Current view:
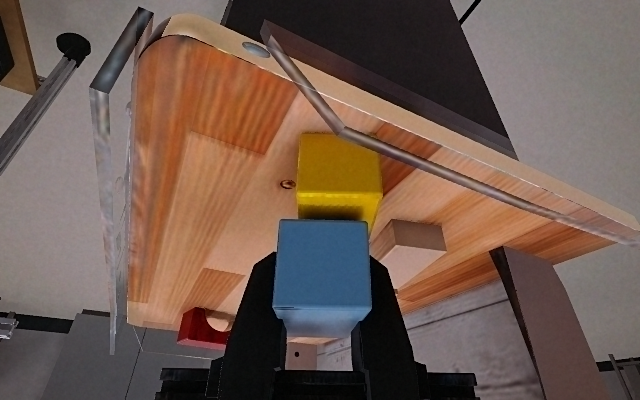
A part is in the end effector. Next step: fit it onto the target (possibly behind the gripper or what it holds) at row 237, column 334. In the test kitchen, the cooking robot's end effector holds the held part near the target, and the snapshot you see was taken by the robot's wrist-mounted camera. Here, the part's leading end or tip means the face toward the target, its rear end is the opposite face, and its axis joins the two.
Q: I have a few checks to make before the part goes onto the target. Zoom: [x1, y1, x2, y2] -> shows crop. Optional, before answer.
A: [190, 140, 410, 360]
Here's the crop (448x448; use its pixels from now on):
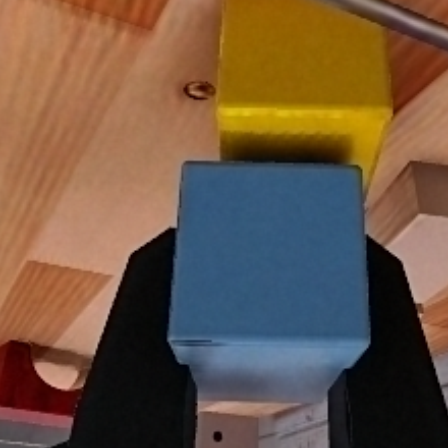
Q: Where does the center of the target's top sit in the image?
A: (295, 199)
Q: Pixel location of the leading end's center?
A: (266, 227)
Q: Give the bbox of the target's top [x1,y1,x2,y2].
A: [213, 109, 397, 260]
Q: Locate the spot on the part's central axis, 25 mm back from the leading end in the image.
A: (264, 359)
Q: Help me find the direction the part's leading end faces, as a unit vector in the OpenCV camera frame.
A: [0.01, -0.87, 0.50]
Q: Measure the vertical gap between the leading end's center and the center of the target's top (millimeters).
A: 3.8 mm
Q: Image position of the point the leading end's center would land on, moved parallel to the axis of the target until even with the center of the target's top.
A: (266, 210)
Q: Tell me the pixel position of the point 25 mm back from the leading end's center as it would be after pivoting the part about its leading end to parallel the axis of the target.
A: (264, 357)
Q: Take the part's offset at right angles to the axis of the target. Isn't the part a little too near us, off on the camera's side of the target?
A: No
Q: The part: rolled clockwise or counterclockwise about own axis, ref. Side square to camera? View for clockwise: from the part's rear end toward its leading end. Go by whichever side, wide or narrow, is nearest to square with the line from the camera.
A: clockwise
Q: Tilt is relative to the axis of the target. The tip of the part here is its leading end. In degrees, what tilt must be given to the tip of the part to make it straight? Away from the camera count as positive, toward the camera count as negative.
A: +4°
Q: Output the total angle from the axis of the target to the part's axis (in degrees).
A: 4 degrees
